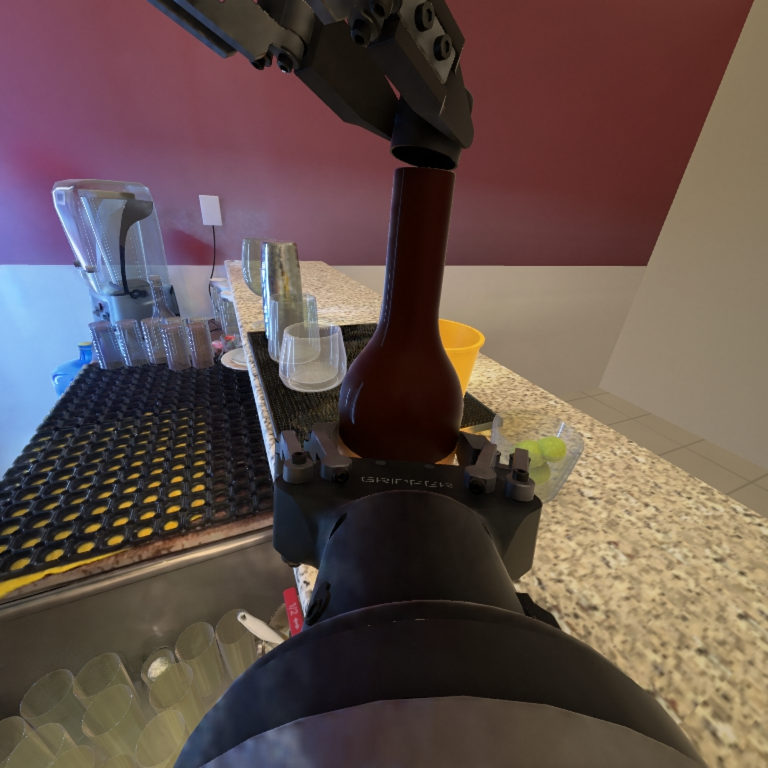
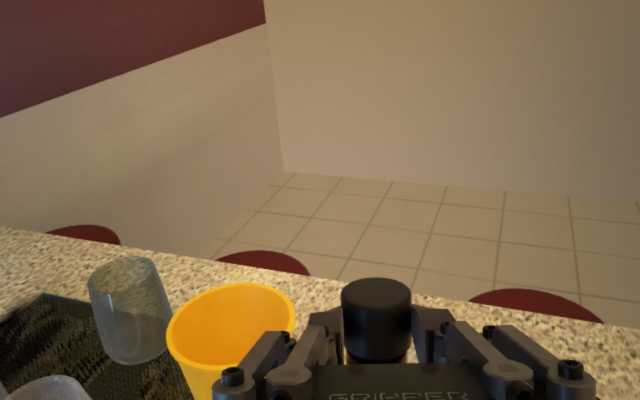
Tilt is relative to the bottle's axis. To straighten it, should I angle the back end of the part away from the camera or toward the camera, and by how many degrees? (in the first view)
Toward the camera, 8 degrees
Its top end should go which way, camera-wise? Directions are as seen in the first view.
Toward the camera.
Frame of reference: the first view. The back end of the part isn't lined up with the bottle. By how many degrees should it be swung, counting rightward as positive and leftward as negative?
-8°
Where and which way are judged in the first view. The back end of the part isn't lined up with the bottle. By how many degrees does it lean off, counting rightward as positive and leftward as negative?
+8°
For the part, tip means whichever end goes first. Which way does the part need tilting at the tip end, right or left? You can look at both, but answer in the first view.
Right
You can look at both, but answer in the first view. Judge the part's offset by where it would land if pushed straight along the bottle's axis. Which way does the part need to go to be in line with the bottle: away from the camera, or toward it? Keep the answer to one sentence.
It needs to go away from the camera.
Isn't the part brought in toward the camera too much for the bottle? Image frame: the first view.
Yes
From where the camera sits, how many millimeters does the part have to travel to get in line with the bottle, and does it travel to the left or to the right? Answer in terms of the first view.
1 mm, to the right
